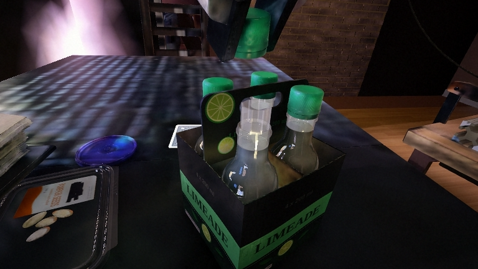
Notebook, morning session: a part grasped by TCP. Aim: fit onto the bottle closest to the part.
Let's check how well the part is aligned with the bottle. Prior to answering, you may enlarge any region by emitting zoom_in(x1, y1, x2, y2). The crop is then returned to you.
zoom_in(180, 0, 320, 140)
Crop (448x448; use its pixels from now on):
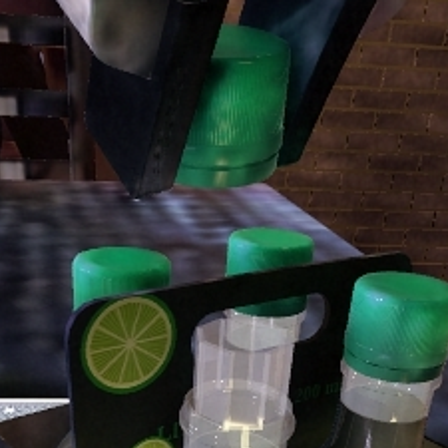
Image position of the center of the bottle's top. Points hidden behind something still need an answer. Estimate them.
(244,335)
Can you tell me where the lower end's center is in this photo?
(209,161)
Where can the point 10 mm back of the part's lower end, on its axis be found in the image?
(213,105)
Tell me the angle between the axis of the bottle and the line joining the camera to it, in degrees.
68°
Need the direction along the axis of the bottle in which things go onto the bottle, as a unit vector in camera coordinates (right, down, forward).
[-0.04, 0.87, 0.50]
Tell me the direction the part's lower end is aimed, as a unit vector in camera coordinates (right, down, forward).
[-0.04, 0.73, 0.68]
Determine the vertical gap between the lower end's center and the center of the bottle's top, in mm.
33.4 mm
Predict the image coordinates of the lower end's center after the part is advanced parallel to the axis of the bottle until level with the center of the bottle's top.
(201,326)
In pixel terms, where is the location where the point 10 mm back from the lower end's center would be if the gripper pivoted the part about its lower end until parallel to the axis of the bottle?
(212,103)
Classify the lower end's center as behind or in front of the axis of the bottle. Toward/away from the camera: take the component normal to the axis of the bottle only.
behind
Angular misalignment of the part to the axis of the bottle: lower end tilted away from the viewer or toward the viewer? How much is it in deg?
away, 13°
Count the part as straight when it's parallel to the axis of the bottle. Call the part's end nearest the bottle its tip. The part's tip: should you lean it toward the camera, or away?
toward
